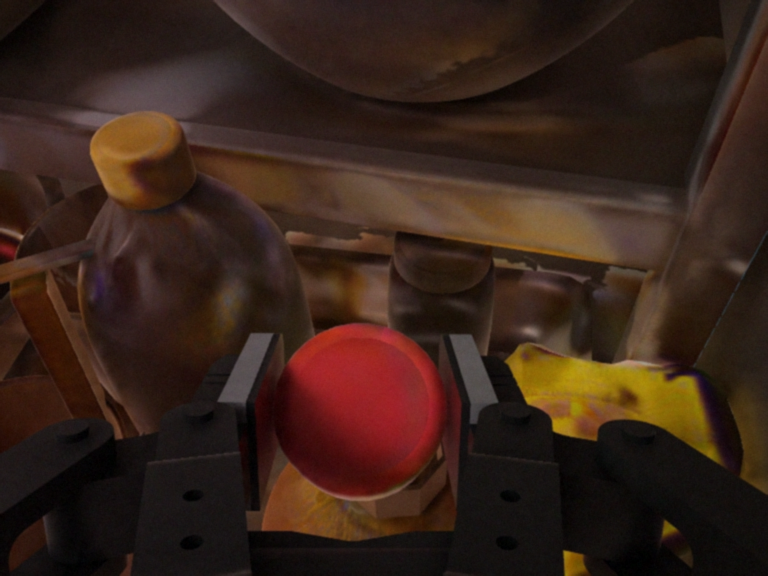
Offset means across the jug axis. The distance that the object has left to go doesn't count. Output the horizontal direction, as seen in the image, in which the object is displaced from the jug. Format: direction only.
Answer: left
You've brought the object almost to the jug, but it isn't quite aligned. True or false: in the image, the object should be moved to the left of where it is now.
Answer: False
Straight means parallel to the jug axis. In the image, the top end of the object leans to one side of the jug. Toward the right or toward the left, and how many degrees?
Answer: Toward the right, 2°
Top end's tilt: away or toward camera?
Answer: toward
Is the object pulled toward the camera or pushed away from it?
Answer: pulled
